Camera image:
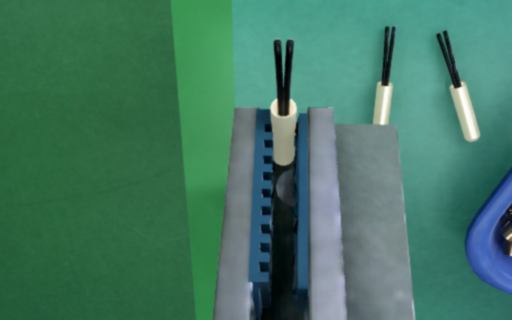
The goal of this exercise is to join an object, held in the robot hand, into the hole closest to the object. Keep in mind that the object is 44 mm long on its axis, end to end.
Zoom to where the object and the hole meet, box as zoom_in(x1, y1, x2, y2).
zoom_in(190, 60, 350, 220)
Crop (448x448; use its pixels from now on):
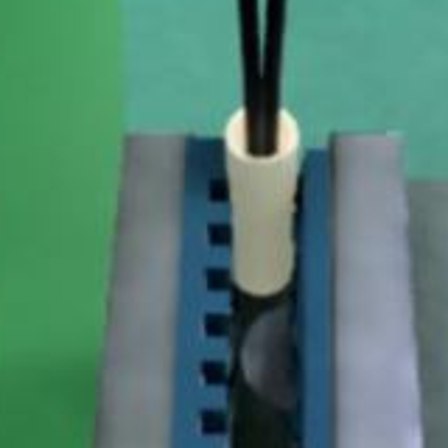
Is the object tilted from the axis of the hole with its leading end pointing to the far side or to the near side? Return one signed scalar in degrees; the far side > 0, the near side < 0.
-1
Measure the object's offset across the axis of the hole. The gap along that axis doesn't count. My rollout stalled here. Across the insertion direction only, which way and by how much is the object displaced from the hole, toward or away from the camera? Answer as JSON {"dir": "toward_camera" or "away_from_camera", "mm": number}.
{"dir": "away_from_camera", "mm": 2}
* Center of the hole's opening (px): (297, 356)
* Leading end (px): (261, 274)
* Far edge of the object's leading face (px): (262, 247)
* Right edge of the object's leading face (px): (292, 276)
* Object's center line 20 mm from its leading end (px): (261, 152)
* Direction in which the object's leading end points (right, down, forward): [0.04, 0.49, 0.87]
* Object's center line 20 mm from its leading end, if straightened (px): (264, 154)
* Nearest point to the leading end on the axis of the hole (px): (302, 296)
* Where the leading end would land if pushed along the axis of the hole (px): (260, 336)
